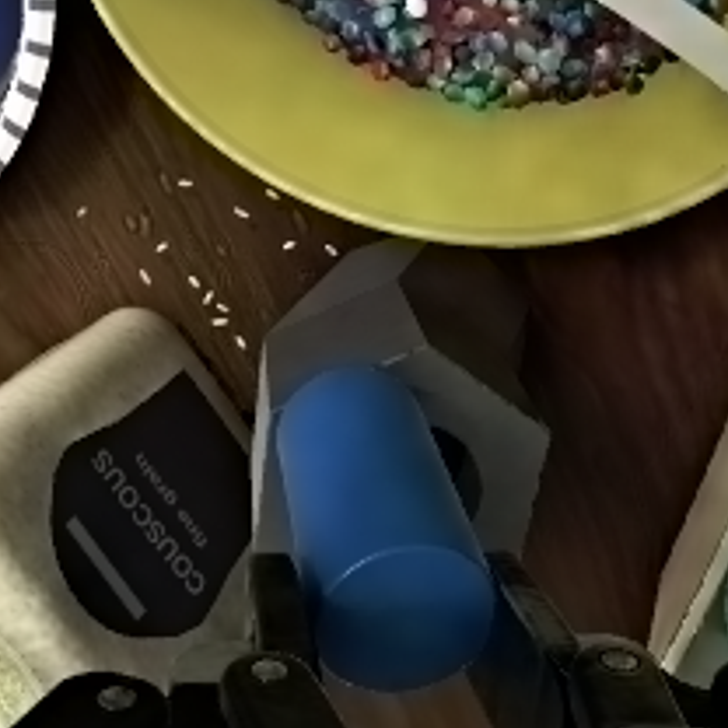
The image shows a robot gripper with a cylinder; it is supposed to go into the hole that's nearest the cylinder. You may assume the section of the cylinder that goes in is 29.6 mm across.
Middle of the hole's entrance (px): [401, 496]
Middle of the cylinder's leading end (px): [349, 432]
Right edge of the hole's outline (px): [480, 476]
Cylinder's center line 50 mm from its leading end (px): [396, 587]
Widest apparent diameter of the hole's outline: 164 px
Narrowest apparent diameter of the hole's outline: 141 px
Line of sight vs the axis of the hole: 31°
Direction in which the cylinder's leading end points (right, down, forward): [0.00, -0.54, 0.84]
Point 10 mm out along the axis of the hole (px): [408, 521]
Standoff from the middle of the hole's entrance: 1.9 mm
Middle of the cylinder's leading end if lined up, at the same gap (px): [403, 501]
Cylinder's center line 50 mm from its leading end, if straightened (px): [380, 573]
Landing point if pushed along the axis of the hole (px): [349, 428]
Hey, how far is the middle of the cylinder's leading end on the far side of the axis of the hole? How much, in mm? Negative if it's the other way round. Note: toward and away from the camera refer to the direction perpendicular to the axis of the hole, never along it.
-18.6
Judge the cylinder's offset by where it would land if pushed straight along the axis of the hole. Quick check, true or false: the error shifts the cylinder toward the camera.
True
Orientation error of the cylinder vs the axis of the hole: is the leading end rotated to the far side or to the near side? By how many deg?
Near side, 4°
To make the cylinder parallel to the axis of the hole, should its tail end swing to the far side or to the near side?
Near side
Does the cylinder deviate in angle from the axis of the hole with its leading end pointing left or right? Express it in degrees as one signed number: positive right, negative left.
-2
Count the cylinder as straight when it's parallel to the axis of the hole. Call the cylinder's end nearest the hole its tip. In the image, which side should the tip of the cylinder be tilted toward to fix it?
Right
